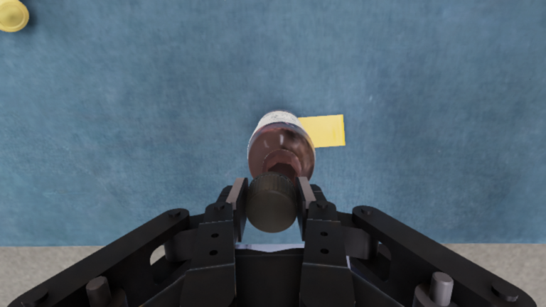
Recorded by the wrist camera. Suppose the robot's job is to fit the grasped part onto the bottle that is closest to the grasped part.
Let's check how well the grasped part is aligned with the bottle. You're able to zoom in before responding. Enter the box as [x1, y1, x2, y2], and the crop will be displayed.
[220, 140, 320, 240]
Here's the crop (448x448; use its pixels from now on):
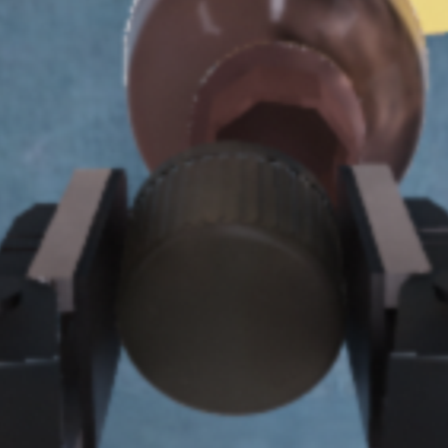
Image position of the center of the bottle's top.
(278, 167)
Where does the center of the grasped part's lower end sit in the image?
(233, 237)
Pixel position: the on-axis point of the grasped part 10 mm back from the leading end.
(232, 280)
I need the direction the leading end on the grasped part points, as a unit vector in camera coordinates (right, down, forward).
[0.01, -0.42, 0.91]
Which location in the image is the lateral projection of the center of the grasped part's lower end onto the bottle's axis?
(281, 214)
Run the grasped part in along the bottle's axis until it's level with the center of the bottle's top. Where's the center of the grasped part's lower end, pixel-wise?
(235, 188)
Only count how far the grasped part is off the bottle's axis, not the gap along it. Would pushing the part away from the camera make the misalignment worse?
Yes
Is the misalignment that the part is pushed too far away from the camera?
Yes
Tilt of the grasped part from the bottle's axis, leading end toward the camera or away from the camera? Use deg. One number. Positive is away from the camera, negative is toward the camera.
-11
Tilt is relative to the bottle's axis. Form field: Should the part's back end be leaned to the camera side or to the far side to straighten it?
The back end should be leaned 11° to the camera side.
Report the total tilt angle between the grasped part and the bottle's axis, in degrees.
11
